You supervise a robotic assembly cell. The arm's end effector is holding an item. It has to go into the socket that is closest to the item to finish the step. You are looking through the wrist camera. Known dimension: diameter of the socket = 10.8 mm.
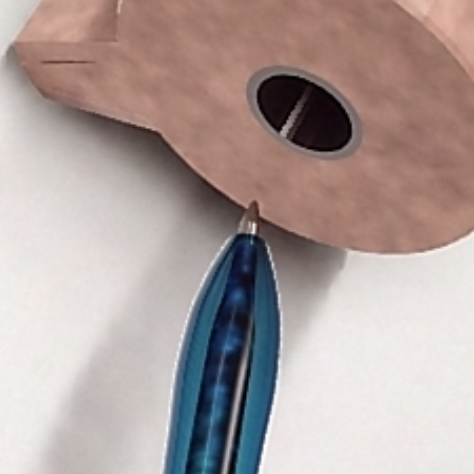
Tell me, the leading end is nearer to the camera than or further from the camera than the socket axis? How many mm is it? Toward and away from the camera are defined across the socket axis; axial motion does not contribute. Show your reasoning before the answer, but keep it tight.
Leading end at (254, 201), socket at (304, 114)
Gap along the axis ≈ 11.6 mm
Pushed straight in, it lands at (303, 116)
Its miss has a component of 1.9 px further from the camera
Scale that way ≈ 5.78 px/mm
Offset = 1.9 / 5.78 = 0.3 mm
Answer: 0.3 mm further
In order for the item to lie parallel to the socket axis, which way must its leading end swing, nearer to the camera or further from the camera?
nearer
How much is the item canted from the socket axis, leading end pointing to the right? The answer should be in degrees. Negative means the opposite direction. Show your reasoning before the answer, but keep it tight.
Leading end at (254, 201)
20 mm back along its center line: (227, 369)
If it were straight, that would be at (163, 358)
The difference has a component of 59.8 px to the right
At about 10.58 px/mm, that's 59.8 / 10.58 = 5.7 mm
Its rear end leans asin(5.7 / 20) = 17° that way, so its leading end points to the left
Answer: -17
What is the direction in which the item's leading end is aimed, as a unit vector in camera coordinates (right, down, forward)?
[0.14, -0.89, 0.44]
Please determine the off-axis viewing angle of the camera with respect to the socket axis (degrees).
55
